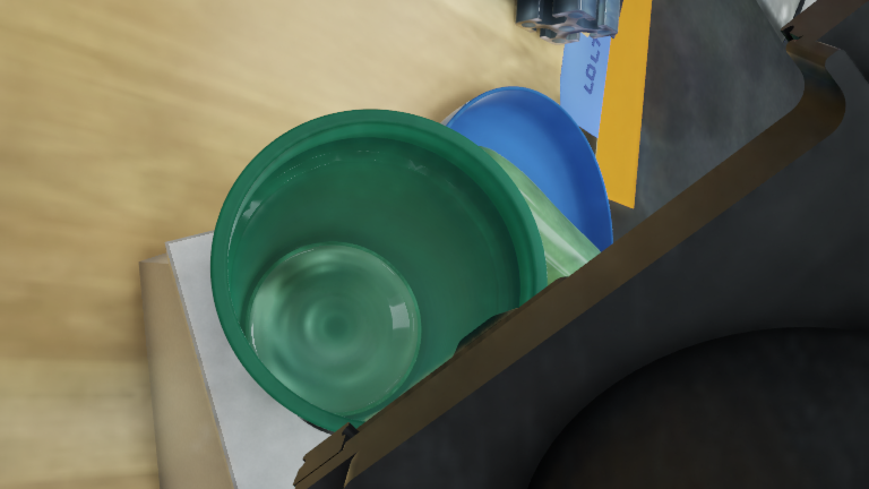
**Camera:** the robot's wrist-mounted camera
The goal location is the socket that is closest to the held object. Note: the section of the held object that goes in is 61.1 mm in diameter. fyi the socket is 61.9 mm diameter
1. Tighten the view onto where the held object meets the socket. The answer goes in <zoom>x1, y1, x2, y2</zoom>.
<zoom>130, 19, 600, 489</zoom>
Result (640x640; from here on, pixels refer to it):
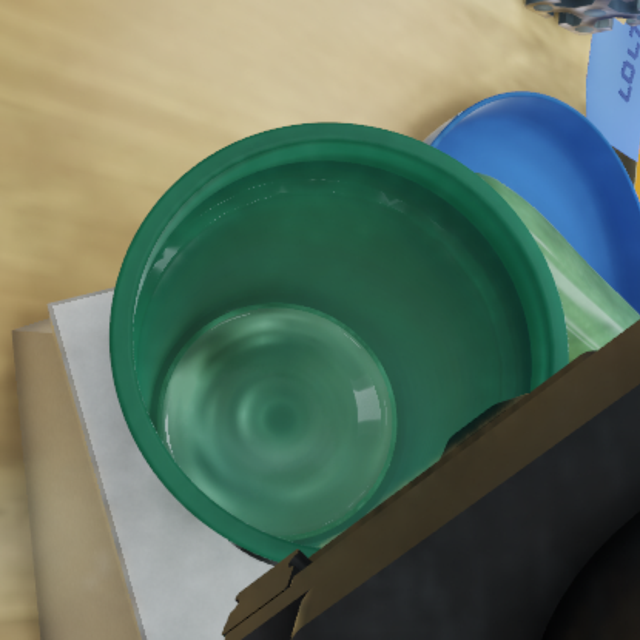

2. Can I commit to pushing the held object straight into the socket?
No. Shift the held object 8.6 mm right and 3.3 mm down in the image. Then guide it straight in.
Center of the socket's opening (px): (315, 436)
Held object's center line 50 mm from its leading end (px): (318, 373)
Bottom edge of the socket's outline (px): (312, 572)
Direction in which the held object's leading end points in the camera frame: [-0.26, 0.27, 0.93]
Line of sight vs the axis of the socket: 13 degrees
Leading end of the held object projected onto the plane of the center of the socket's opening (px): (279, 420)
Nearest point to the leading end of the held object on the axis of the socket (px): (316, 435)
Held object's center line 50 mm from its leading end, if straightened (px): (321, 380)
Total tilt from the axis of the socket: 2 degrees
